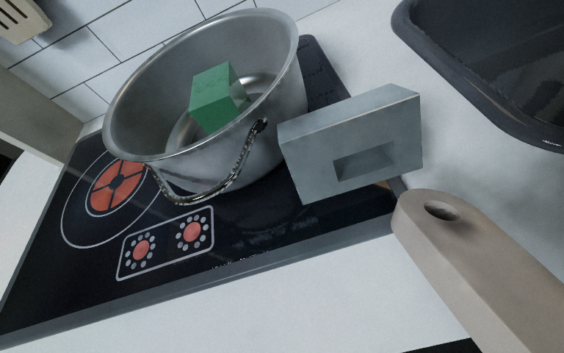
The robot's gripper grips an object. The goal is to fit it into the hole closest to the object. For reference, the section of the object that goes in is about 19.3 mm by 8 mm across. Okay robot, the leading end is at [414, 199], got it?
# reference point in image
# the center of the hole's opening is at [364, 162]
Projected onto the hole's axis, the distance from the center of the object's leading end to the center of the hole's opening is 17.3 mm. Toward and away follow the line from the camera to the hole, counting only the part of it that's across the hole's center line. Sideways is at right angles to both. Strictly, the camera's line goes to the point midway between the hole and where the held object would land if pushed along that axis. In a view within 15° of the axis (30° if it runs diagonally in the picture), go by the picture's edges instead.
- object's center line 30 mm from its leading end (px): [508, 302]
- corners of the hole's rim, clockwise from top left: [332, 160], [393, 140], [396, 164], [338, 182]
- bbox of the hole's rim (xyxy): [332, 140, 396, 182]
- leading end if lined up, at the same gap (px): [386, 190]
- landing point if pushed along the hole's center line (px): [388, 170]
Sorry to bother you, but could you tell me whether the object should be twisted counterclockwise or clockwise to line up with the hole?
Counterclockwise
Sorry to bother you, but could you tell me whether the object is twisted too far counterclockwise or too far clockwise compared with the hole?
Clockwise
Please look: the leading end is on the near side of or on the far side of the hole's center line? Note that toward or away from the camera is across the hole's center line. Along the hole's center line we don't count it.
far side
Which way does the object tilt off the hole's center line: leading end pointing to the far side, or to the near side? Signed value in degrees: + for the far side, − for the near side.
-1
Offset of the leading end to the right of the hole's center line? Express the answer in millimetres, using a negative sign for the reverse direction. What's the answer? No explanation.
4.2
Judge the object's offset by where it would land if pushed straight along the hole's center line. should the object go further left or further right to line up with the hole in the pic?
further left
